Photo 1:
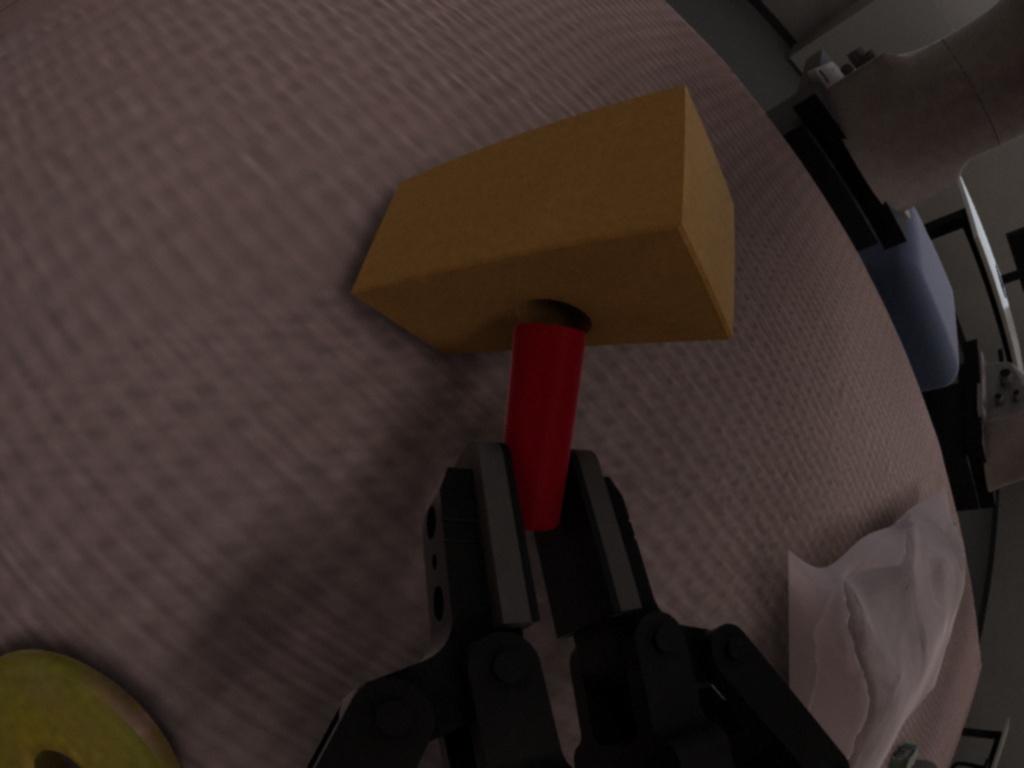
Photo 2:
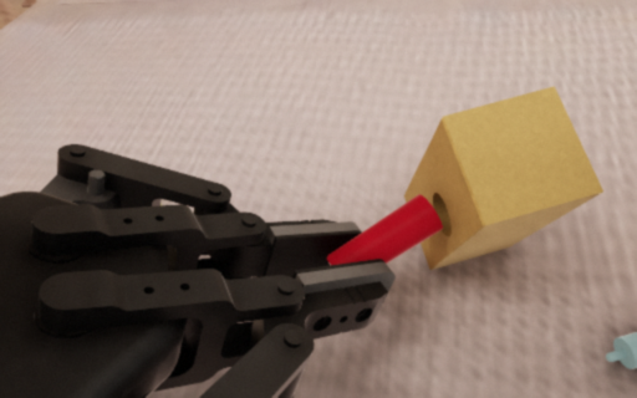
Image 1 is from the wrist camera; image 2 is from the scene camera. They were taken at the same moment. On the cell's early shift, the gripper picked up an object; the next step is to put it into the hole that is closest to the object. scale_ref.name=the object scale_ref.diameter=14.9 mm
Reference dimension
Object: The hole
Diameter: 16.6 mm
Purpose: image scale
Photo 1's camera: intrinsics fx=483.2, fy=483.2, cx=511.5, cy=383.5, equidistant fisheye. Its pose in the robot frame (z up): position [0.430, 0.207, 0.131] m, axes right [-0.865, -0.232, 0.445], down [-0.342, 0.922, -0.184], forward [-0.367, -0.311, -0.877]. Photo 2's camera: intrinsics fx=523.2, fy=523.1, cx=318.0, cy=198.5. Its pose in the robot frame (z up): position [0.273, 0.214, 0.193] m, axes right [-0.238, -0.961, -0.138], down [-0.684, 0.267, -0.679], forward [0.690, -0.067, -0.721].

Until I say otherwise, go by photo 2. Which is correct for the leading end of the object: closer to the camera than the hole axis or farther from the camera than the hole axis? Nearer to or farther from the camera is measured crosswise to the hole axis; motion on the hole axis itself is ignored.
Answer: closer

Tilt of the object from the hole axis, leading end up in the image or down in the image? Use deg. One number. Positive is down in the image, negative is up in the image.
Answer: -16.6

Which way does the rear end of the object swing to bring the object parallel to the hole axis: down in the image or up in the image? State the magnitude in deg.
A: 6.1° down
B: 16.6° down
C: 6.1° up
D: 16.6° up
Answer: D

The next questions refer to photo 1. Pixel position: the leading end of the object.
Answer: [550, 330]

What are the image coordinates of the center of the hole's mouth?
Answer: [553, 319]

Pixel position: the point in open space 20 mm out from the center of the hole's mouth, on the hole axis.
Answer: [533, 406]

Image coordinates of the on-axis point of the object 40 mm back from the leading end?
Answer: [527, 522]

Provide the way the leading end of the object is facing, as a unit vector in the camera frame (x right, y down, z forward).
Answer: [0.12, -0.99, 0.05]

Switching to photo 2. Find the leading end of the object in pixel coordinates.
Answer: [430, 211]

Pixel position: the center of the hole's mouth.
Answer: [441, 214]

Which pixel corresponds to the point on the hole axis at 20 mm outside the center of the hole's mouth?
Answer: [389, 229]

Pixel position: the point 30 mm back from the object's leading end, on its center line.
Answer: [360, 256]

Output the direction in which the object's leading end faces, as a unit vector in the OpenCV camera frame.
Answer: [0.84, -0.53, 0.08]

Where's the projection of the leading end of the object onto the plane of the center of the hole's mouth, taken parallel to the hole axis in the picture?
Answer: [440, 208]

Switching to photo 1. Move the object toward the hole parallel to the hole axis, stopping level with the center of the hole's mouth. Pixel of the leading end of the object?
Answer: [554, 314]

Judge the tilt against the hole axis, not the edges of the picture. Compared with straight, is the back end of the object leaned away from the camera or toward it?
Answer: Away from the camera
